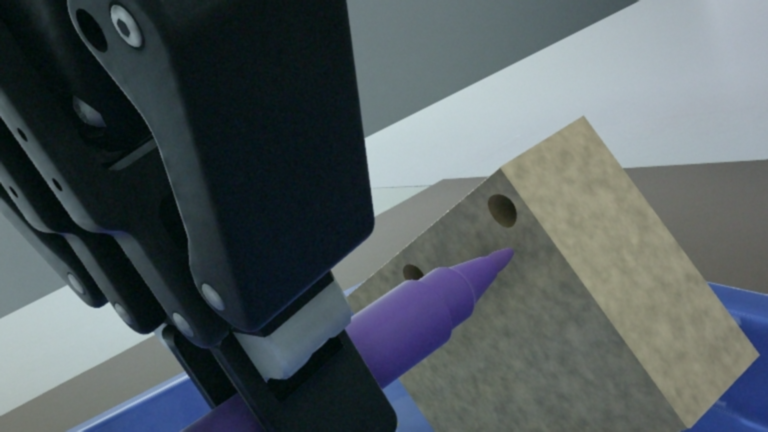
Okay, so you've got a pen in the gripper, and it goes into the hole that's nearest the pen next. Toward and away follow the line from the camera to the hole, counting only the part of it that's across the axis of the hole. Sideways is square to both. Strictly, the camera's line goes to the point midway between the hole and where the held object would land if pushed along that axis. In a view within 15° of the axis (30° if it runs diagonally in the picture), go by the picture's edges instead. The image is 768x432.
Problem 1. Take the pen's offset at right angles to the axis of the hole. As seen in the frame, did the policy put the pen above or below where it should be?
Below
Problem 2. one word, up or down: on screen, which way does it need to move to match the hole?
up
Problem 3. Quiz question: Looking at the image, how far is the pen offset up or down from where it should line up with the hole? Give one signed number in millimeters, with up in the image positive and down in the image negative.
-9 mm
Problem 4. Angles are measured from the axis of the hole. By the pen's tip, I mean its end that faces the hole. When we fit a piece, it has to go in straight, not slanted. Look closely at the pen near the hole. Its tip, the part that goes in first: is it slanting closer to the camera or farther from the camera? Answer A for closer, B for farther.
A
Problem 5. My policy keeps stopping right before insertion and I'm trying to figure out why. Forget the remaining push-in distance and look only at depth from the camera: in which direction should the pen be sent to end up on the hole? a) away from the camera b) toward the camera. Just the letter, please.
a
